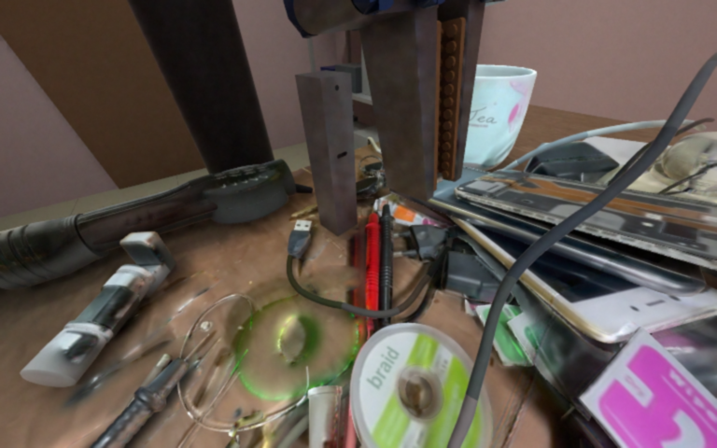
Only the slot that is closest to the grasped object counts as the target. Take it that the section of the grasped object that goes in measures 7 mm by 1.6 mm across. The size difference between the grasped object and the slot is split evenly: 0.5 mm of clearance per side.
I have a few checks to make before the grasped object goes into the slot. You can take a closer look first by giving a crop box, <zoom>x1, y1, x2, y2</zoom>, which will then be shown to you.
<zoom>310, 120, 410, 220</zoom>
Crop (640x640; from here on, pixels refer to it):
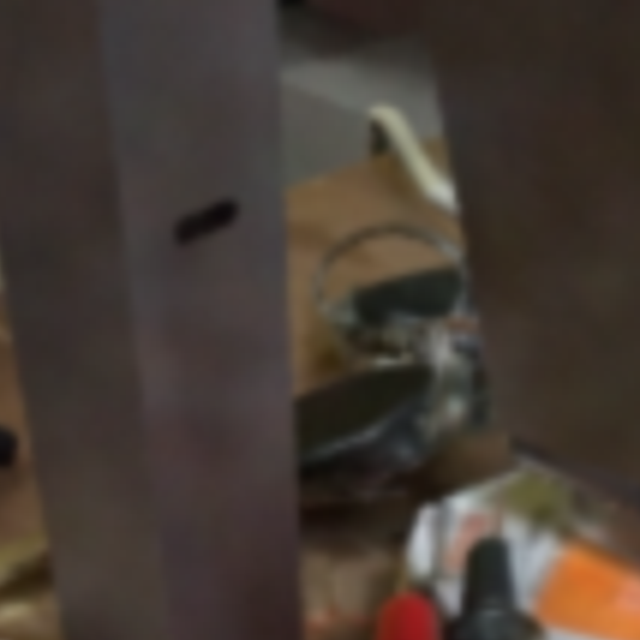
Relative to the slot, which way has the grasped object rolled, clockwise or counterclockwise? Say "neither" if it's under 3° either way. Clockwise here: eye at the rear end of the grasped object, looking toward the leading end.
clockwise
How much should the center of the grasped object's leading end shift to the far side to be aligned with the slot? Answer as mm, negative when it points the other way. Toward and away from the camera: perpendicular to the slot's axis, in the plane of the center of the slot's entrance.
2.8
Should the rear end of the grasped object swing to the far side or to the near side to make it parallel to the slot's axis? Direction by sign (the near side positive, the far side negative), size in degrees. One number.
-8
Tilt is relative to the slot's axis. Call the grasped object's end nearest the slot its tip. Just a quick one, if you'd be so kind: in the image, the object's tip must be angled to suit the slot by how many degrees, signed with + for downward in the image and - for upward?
-11°
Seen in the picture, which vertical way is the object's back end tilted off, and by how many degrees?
Up, 11°
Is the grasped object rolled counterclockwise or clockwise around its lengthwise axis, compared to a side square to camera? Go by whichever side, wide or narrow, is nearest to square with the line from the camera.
counterclockwise
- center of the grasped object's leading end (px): (468, 317)
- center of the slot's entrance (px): (206, 221)
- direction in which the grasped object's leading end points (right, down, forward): [-0.67, -0.25, 0.70]
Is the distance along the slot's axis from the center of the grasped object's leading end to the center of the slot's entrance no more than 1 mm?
no
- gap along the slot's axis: 33.6 mm
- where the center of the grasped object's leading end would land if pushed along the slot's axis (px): (189, 205)
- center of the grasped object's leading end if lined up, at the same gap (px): (482, 333)
